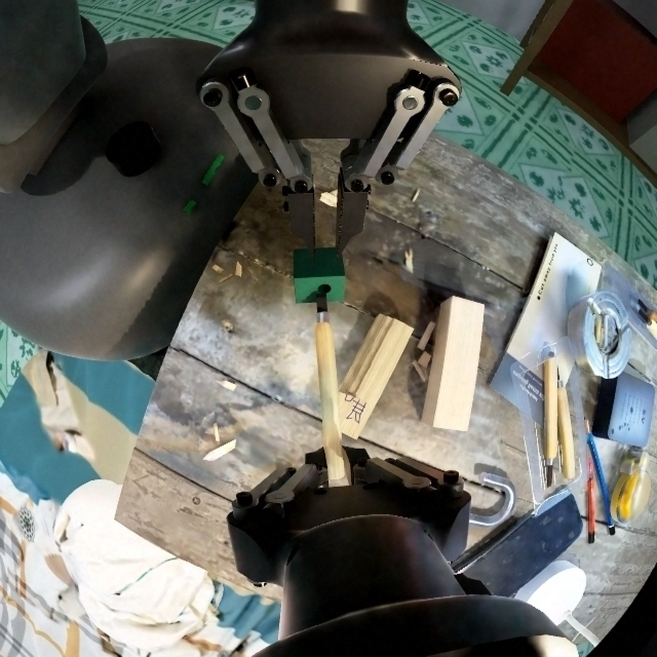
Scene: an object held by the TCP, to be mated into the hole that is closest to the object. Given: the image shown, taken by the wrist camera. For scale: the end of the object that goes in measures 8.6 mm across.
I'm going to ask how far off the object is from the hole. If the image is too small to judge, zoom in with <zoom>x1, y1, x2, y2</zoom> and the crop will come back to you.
<zoom>280, 240, 390, 350</zoom>
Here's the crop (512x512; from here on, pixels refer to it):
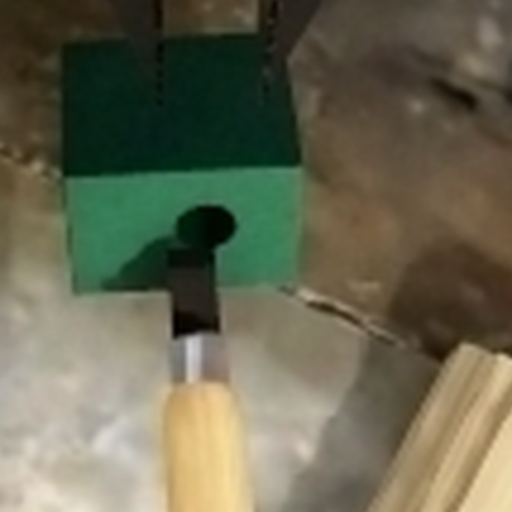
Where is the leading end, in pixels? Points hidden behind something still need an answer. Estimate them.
(190, 247)
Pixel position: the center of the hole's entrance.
(205, 227)
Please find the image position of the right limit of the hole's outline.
(237, 224)
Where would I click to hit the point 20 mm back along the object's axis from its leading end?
(200, 382)
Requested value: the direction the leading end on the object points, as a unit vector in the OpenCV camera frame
[-0.08, -0.99, 0.10]
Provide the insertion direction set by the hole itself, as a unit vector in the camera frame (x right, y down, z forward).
[-0.07, -0.79, 0.61]
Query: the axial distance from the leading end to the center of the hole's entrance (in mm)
3.9
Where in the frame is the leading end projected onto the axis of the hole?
(207, 246)
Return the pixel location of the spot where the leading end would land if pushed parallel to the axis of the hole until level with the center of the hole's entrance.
(188, 228)
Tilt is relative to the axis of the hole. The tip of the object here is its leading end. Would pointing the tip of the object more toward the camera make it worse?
Yes
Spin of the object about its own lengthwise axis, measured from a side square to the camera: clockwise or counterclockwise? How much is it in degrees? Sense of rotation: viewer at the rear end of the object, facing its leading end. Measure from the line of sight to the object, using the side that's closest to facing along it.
Can't tell exactly from this view: somewhere between 14 deg clockwise and 14 deg counterclockwise. A closer look or another angle would help.
